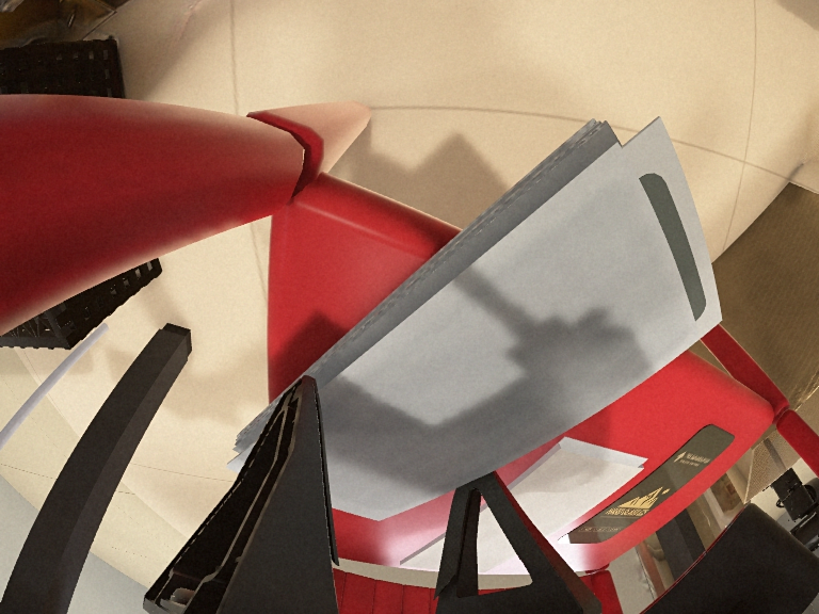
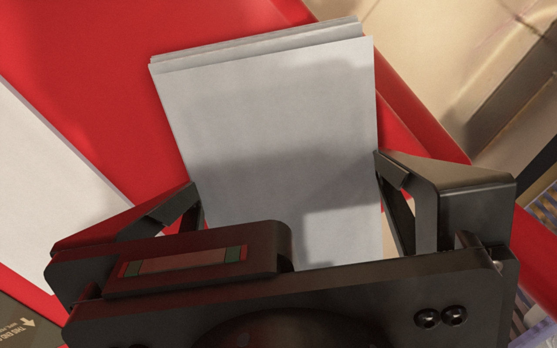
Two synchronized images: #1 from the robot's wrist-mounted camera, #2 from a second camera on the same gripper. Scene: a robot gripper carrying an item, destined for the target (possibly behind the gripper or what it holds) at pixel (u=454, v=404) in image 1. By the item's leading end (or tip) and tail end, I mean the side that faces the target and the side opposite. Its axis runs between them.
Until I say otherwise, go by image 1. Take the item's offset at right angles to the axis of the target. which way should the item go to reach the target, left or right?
left
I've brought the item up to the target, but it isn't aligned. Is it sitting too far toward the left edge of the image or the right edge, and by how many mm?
The right edge, 4.1 mm
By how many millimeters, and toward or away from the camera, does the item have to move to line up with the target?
4.6 mm away from the camera.
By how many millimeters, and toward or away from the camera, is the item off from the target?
4.6 mm toward the camera.
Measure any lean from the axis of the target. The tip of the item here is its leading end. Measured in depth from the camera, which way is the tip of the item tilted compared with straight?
Toward the camera
